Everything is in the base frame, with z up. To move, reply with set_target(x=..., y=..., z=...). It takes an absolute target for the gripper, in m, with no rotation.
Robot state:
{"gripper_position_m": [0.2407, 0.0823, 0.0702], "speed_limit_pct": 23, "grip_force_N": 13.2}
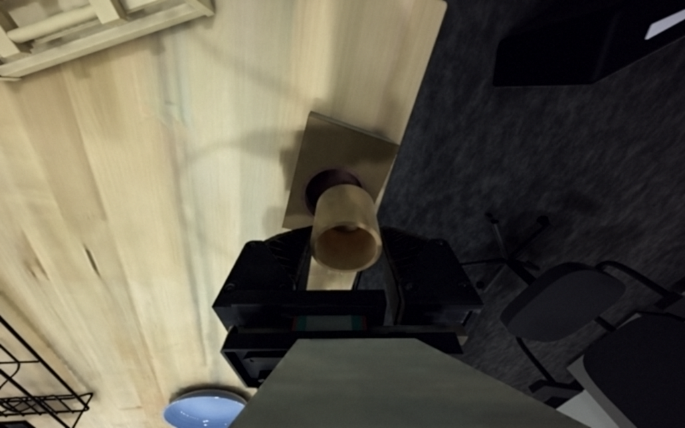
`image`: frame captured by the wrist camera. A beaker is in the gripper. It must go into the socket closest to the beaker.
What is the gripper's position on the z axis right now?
0.0702
